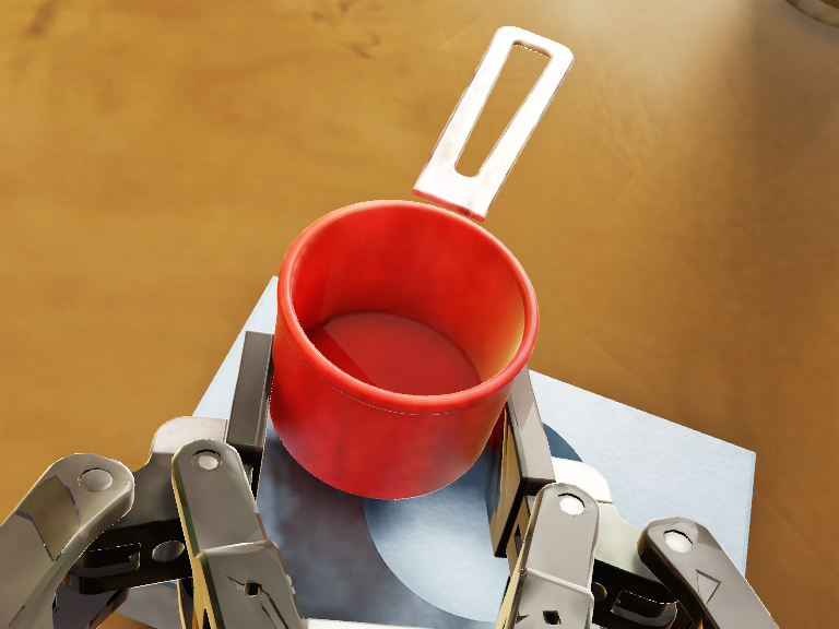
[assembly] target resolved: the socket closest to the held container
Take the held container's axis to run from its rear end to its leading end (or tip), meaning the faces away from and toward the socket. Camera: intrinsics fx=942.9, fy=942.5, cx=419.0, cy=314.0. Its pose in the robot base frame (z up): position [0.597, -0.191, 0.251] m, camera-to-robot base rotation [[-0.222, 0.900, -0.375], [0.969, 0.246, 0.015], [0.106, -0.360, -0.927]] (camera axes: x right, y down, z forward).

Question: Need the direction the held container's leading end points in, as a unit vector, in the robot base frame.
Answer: [0.31, -0.02, -0.95]

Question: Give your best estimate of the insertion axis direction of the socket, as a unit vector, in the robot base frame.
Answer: [0.30, -0.01, -0.95]

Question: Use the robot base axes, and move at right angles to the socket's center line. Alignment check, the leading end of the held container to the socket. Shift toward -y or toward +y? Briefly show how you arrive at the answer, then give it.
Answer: Move to the right ≈ 29.3 mm, along [0.13, 0.99, 0.03]
Move further from the camera ≈ -6.8 mm, along [-0.94, 0.14, -0.30]
y: 29.3 × 0.99 + -6.8 × 0.14 = 28.1 mm
So: +y

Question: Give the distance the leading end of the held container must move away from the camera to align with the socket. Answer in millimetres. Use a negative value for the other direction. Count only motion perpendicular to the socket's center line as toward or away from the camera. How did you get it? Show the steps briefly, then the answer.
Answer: Leading end at x=381, y=398, socket at x=484, y=501
Gap along the axis ≈ 13.6 mm
Pushed straight in, it lands at x=372, y=430
Its miss has a component of 25.9 px further from the camera
Scale that way ≈ 3.83 px/mm
Offset = 25.9 / 3.83 = 6.8 mm
So: -6.8

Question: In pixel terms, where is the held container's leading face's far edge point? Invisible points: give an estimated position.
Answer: x=416, y=318

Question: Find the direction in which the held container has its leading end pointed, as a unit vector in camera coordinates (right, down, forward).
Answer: [-0.19, 0.61, 0.77]

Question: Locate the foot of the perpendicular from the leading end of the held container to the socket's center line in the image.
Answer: x=499, y=472
